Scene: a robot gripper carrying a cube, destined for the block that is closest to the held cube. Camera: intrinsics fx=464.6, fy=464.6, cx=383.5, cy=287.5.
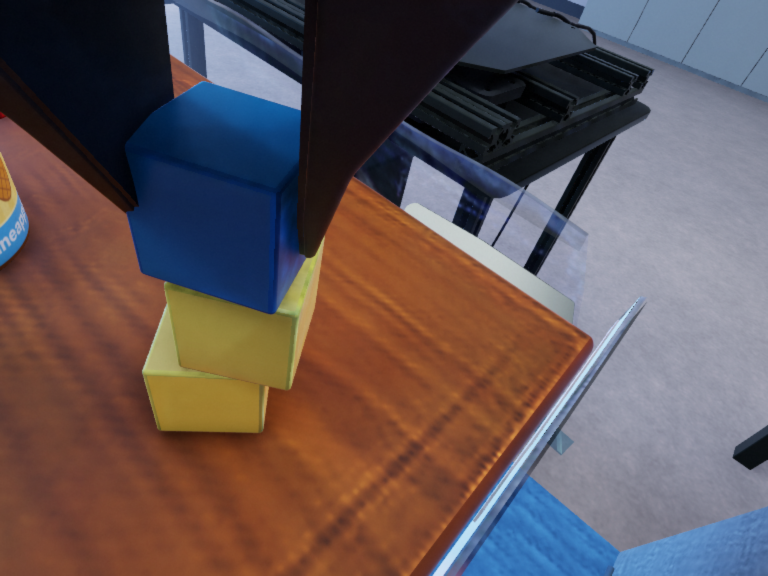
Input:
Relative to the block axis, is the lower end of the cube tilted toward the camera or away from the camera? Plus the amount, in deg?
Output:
Away, 1 degree
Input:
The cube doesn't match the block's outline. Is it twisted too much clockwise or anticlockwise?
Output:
clockwise
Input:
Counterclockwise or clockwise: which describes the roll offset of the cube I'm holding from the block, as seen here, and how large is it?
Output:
Clockwise, 8°.
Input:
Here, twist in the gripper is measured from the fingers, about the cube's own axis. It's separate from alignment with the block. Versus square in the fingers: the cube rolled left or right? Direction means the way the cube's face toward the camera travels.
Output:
Left
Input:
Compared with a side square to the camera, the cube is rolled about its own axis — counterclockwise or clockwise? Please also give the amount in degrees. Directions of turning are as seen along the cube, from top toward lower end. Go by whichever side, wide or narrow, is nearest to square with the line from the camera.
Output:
Clockwise, 27 degrees
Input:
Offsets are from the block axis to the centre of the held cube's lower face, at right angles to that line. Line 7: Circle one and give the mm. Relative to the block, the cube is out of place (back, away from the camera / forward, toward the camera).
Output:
Forward, toward the camera, 3 mm
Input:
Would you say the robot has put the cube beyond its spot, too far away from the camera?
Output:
No
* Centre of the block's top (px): [252, 254]
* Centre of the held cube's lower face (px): [239, 251]
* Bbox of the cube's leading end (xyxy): [138, 198, 323, 317]
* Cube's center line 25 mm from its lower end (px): [236, 150]
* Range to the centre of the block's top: 11.2 cm
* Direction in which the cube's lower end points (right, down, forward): [-0.19, 0.70, 0.69]
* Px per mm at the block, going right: 4.5
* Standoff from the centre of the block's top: 3 mm
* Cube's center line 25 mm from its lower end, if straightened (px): [237, 148]
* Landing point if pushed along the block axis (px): [240, 262]
